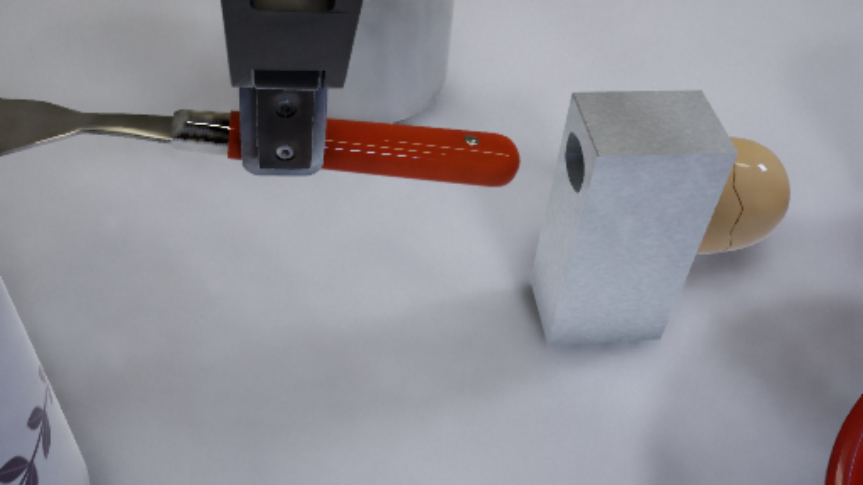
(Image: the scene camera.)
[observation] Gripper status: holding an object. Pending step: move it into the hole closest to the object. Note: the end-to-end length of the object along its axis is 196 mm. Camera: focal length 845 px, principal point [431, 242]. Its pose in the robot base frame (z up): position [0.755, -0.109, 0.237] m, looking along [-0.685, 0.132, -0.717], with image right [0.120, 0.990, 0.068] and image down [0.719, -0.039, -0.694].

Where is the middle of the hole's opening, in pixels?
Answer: [574, 162]
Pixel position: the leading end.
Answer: [518, 162]
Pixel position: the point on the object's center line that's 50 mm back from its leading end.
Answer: [356, 147]
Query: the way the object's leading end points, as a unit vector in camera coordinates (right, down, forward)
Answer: [0.97, 0.06, 0.25]
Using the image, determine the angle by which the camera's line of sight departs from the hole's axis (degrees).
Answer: 73°
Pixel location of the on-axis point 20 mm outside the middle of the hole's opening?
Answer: [510, 164]
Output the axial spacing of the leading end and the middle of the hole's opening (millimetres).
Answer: 17.4 mm
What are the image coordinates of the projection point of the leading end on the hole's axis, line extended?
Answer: [519, 163]
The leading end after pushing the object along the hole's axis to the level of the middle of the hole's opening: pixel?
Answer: [573, 160]
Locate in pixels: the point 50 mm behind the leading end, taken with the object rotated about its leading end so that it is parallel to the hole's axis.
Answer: [353, 166]
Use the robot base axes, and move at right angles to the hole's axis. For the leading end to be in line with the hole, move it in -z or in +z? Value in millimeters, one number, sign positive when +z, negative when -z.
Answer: 0.3
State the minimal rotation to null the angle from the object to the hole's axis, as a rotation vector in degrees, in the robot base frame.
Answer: [9, 0, -1]
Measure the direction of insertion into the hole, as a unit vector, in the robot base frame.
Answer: [0.00, 1.00, 0.00]
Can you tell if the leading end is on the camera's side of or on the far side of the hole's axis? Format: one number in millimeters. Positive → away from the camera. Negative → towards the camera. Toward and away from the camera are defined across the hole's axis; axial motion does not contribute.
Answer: 1.0
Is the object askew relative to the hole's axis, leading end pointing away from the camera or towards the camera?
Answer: away
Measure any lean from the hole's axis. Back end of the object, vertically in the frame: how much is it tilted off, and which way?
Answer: 6°, up
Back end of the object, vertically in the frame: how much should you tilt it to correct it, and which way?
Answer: 6°, down
